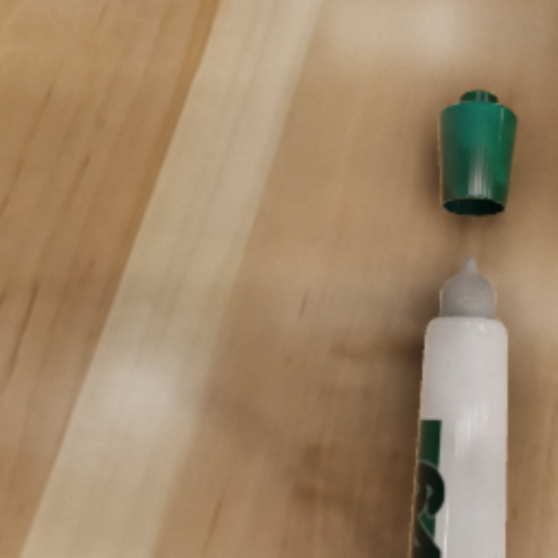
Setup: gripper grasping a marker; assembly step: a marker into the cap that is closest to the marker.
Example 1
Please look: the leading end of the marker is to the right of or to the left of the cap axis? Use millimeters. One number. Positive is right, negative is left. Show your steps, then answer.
Leading end at (469, 256), cap at (474, 207)
Gap along the axis ≈ 11.6 mm
Pushed straight in, it lands at (472, 207)
Its miss has a component of 1.9 px left
Scale that way ≈ 4.36 px/mm
Offset = 1.9 / 4.36 = 0.4 mm
Answer: -0.4

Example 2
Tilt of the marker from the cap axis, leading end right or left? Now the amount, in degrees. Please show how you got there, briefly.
Leading end at (469, 256)
50 mm back along its center line: (459, 508)
If it were straight, that would be at (458, 502)
The difference has a component of 0.9 px right
At about 5.14 px/mm, that's 0.9 / 5.14 = 0.2 mm
Its tail end leans asin(0.2 / 50) = 0° that way
Answer: 0°

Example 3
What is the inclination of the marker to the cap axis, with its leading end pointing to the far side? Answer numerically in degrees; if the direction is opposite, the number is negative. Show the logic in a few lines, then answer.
If it were straight, the marker would be seen about 79° from end-on
It's seen about 72° from end-on
Its tail end leans 79 - 72 = 7° to the near side, so its leading end points to the far side
Answer: 7

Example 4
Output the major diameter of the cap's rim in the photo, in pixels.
61

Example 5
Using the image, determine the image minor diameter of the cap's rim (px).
17

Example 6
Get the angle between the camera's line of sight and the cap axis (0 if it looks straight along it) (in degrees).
73

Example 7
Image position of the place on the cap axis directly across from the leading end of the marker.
(471, 256)
